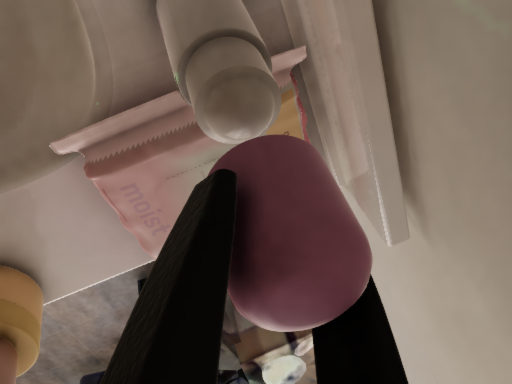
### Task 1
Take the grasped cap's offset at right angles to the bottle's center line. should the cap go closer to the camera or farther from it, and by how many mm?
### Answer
closer to the camera, 3.2 mm

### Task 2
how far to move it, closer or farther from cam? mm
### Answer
closer, 3.2 mm

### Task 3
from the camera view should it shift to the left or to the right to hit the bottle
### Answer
to the right

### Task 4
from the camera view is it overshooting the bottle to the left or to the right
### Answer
to the left

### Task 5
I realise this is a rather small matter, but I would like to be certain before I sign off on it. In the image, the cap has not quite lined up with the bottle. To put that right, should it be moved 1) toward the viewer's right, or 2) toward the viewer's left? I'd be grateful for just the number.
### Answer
1
